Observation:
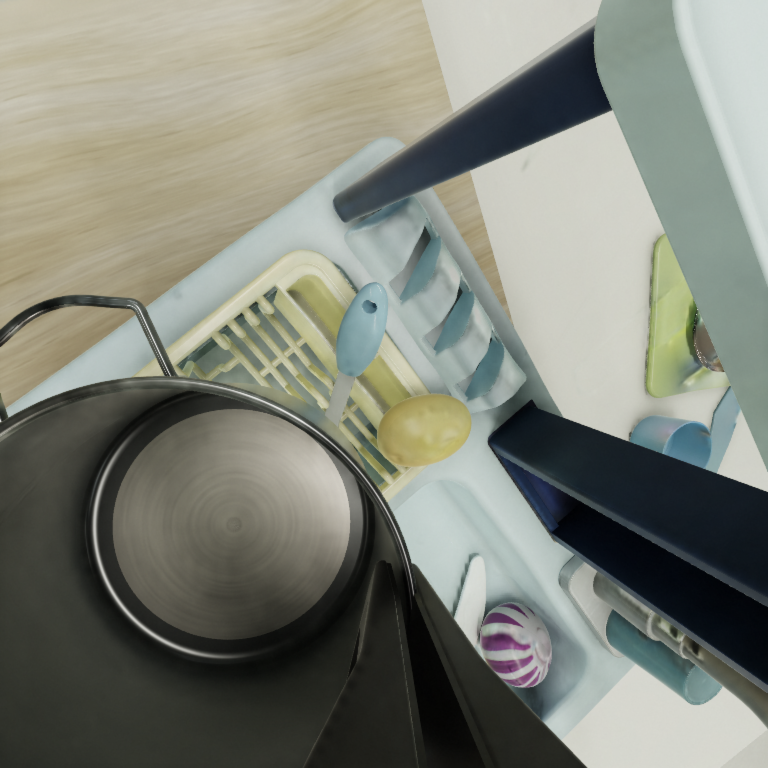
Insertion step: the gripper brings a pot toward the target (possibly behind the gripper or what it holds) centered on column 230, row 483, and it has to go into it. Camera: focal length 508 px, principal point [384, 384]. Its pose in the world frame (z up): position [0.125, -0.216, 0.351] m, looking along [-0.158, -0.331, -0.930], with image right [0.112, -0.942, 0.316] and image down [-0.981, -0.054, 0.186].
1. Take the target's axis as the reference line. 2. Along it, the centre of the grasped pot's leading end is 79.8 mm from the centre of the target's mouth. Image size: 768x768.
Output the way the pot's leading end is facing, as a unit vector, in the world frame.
[-0.15, -0.23, -0.96]
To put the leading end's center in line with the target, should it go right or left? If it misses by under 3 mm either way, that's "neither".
neither
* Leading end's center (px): [234, 524]
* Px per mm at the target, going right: 2.2
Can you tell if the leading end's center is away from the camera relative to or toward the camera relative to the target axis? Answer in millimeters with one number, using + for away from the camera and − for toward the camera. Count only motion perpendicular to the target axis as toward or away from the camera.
-17.5
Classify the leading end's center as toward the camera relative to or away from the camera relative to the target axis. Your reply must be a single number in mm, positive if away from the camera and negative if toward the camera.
-17.5
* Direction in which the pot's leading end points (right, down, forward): [-0.10, -0.01, 0.99]
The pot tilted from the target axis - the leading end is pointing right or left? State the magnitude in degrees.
Right, 11.9 deg
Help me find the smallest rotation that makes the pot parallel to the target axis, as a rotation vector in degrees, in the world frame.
[13, -9, 0]
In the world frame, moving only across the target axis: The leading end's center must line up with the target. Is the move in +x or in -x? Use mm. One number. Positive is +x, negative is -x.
-17.3
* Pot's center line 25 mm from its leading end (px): [217, 550]
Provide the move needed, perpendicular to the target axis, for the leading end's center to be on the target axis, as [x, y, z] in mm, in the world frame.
[-17.3, -2.7, 0.0]
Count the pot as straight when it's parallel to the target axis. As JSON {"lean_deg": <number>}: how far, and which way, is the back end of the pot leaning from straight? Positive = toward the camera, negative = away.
{"lean_deg": 11.0}
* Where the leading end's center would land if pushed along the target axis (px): [227, 448]
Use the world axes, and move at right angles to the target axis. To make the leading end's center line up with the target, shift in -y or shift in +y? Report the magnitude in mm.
-y, 2.7 mm
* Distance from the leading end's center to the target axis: 17.5 mm
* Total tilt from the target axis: 16.2 deg
